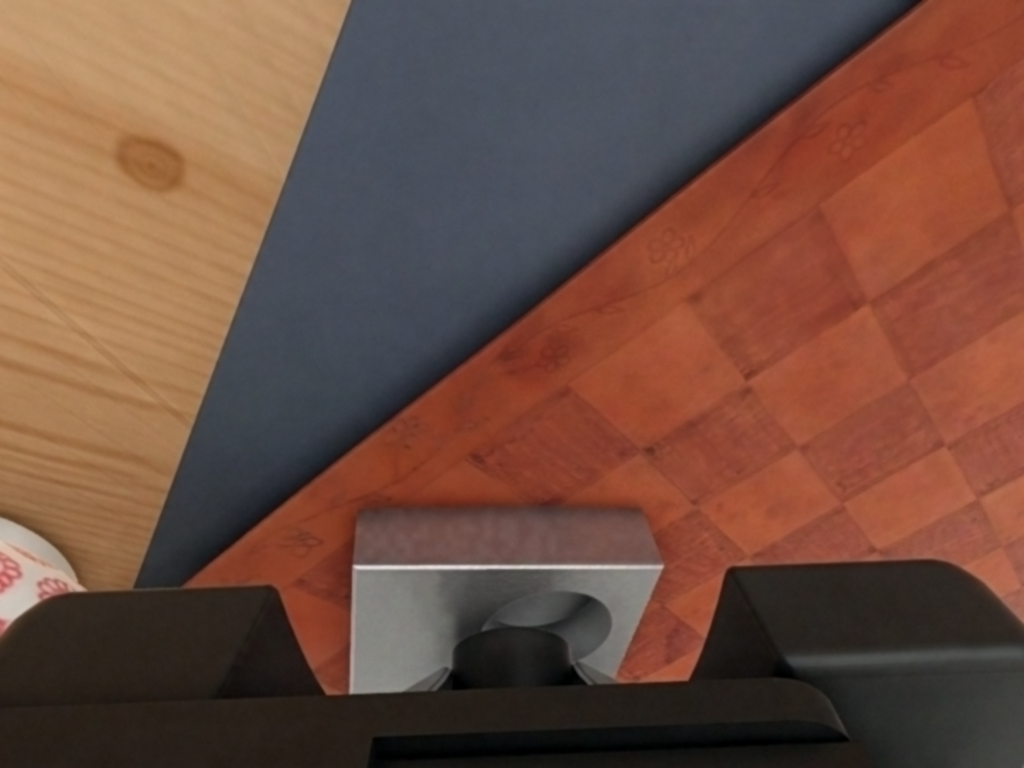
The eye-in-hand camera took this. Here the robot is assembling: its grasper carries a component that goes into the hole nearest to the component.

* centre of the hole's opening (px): (546, 633)
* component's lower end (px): (511, 652)
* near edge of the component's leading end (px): (504, 626)
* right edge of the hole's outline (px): (612, 621)
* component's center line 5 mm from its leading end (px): (512, 673)
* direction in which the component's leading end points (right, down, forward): [-0.04, -0.70, 0.71]
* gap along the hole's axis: 4.0 mm
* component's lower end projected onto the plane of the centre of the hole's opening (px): (509, 637)

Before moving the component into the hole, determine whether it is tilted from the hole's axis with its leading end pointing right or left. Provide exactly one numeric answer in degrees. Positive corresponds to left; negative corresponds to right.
-6

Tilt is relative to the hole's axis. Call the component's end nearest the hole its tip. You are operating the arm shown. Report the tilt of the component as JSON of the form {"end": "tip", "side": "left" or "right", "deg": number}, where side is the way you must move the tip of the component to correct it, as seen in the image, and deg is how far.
{"end": "tip", "side": "left", "deg": 6}

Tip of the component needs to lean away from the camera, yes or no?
Yes
